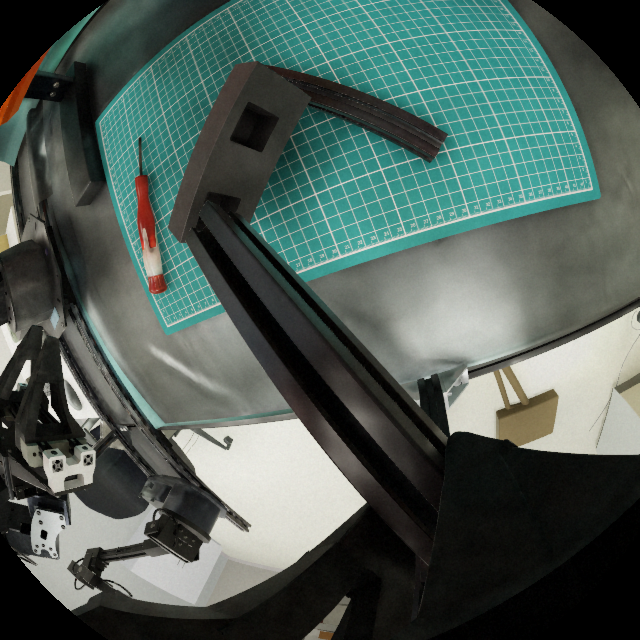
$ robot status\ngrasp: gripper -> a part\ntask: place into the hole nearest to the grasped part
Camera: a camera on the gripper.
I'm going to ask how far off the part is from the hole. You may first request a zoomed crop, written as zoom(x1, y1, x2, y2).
zoom(40, 110, 290, 360)
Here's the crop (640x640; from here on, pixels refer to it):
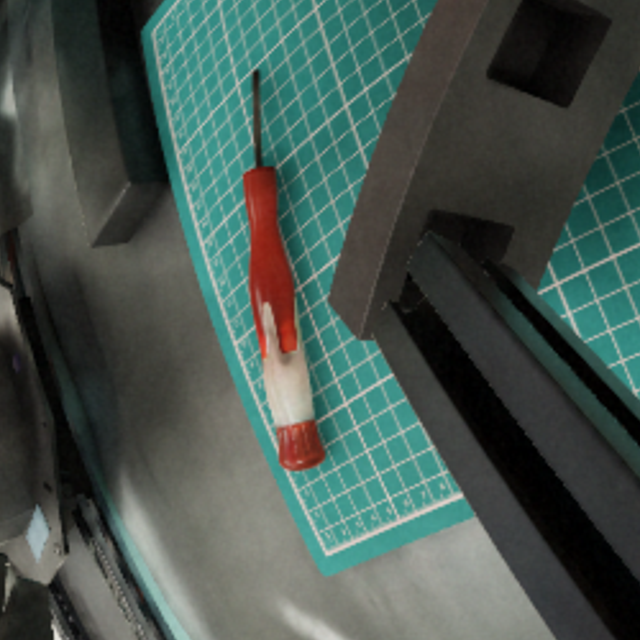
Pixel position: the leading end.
(443, 300)
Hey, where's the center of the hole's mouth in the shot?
(456, 265)
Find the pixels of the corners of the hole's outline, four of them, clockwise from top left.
(430, 207), (516, 226), (481, 316), (396, 307)
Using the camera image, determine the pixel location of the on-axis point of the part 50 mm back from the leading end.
(588, 489)
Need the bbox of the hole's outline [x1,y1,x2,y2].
[396, 207, 516, 316]
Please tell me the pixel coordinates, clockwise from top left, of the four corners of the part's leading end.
(426, 230), (517, 269), (460, 361), (368, 335)
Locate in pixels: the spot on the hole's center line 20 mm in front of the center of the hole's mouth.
(501, 300)
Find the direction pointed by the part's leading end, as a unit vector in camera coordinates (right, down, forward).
[-0.60, -0.68, 0.41]
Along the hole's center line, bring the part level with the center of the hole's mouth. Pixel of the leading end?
(388, 250)
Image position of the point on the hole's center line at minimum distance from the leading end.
(519, 315)
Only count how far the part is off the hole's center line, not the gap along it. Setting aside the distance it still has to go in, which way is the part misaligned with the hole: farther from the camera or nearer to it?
Nearer
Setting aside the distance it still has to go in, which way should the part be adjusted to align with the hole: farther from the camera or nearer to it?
Farther
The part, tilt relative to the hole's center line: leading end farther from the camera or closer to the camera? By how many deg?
farther, 1 deg
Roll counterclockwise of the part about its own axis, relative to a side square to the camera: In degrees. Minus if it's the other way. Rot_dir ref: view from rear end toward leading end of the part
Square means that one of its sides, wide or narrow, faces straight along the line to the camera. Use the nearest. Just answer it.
+27
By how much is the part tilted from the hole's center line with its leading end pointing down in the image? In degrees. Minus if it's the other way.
-6
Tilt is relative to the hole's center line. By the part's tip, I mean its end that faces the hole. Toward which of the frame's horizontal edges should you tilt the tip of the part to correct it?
Toward the bottom edge
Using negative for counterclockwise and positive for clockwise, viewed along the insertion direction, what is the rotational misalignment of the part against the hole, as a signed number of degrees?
+10°
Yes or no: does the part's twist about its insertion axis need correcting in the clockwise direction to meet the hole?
No
